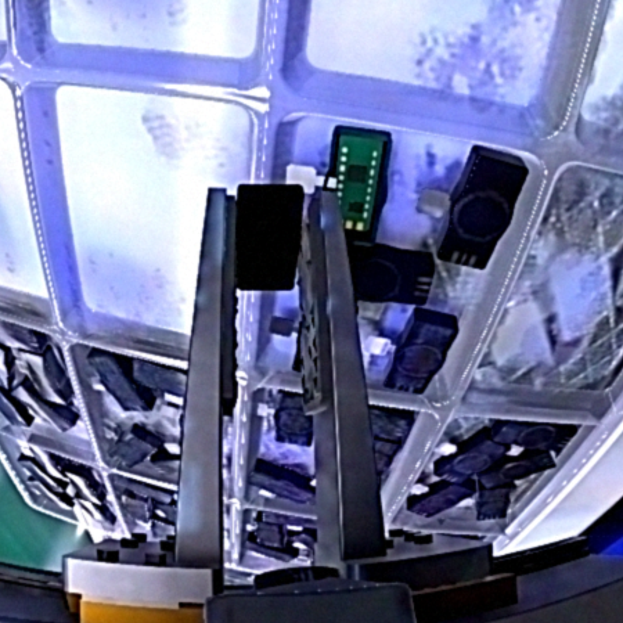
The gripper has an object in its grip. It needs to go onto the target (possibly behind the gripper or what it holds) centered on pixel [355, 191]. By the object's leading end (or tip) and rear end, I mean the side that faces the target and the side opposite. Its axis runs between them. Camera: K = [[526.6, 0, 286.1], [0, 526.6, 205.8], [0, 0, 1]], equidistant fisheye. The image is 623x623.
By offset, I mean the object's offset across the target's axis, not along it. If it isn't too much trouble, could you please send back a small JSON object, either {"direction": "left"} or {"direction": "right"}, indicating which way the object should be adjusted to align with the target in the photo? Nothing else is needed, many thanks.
{"direction": "right"}
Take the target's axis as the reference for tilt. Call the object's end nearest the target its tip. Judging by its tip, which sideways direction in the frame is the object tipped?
Left
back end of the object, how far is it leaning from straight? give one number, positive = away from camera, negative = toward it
+6.3°
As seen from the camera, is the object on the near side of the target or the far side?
far
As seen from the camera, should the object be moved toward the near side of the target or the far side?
near
